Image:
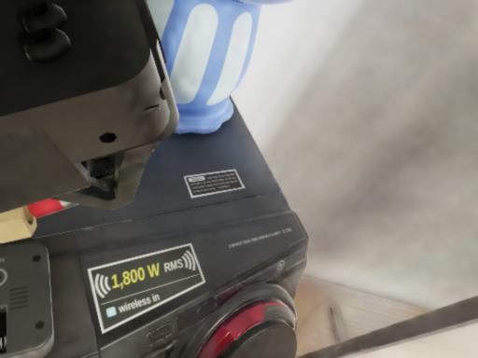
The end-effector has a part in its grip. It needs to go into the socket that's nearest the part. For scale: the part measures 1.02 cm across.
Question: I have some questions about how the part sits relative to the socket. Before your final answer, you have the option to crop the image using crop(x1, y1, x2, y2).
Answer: crop(0, 170, 100, 270)
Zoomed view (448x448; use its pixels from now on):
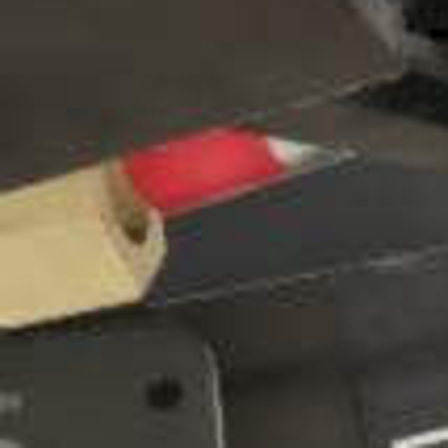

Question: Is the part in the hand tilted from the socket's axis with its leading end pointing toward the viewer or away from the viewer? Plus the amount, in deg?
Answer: Away, 12°

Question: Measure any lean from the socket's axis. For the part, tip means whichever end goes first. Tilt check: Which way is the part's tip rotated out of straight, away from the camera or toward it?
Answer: The tip is rotated 12° away from the camera.

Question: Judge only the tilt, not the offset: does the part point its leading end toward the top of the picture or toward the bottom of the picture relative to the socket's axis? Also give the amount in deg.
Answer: Down, 7°

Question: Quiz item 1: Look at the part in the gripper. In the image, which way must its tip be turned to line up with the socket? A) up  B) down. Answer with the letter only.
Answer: A

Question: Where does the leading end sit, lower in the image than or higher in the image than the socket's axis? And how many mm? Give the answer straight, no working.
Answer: 0 mm

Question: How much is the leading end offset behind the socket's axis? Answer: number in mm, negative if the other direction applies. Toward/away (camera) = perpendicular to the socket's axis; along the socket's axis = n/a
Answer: 1

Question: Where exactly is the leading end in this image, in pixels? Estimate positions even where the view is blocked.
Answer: (135, 169)

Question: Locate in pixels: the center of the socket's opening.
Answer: (124, 174)

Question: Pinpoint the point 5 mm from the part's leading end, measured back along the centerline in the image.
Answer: (189, 151)

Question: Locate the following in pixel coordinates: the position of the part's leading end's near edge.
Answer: (109, 175)

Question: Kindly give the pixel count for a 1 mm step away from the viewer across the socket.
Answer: 3.0

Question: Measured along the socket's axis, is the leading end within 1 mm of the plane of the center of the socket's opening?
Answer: Yes

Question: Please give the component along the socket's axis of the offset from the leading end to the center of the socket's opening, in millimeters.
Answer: 1 mm

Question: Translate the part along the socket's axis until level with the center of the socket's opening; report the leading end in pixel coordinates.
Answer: (125, 170)

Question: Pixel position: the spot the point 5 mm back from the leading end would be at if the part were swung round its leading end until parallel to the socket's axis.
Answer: (194, 157)
